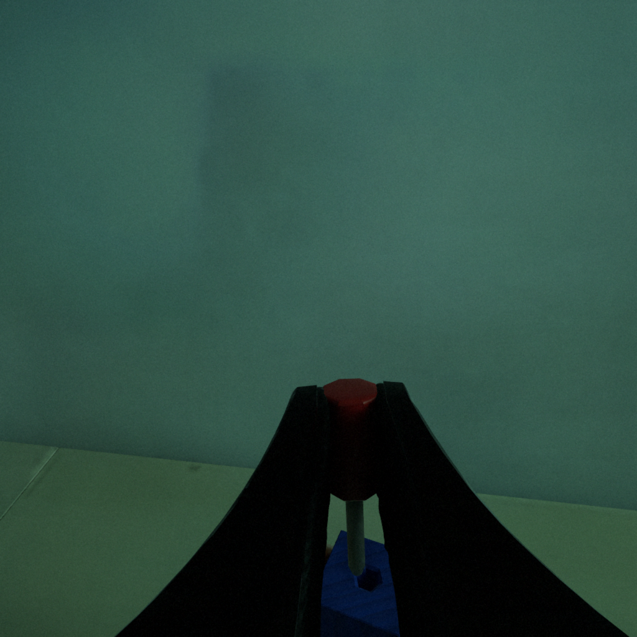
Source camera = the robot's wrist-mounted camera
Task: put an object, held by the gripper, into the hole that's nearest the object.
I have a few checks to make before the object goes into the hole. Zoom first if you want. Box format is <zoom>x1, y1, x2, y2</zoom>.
<zoom>220, 377, 480, 637</zoom>
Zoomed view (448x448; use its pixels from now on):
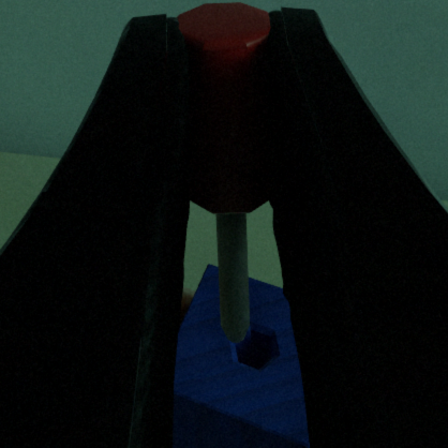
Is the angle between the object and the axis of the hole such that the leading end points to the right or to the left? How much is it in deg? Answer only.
1 degree left
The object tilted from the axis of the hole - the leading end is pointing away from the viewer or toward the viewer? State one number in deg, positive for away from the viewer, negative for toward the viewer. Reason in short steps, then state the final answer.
If it were straight, the object would be seen about 31° from end-on
It's seen about 48° from end-on
Its top leans 48 - 31 = 17° away from the viewer, so its leading end points toward the viewer
Answer: -17
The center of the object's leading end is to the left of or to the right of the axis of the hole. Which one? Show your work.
Leading end at [235, 338], hole at [254, 345]
Gap along the axis ≈ 13.0 mm
Pushed straight in, it lands at [239, 389]
Its miss has a component of 17.9 px to the left
Scale that way ≈ 6.68 px/mm
Offset = 17.9 / 6.68 = 2.7 mm
Answer: Left
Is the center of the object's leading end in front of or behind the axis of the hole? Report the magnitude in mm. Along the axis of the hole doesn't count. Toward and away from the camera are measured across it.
6.5 mm in front
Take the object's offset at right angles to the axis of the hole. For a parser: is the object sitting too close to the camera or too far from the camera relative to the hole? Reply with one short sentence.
It is too close to the camera.
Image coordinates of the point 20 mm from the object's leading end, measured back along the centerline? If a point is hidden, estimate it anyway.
[230, 214]
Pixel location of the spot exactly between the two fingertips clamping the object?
[226, 72]
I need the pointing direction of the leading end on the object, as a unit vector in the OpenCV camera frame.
[0.05, 0.96, 0.27]
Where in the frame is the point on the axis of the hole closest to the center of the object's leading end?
[251, 295]
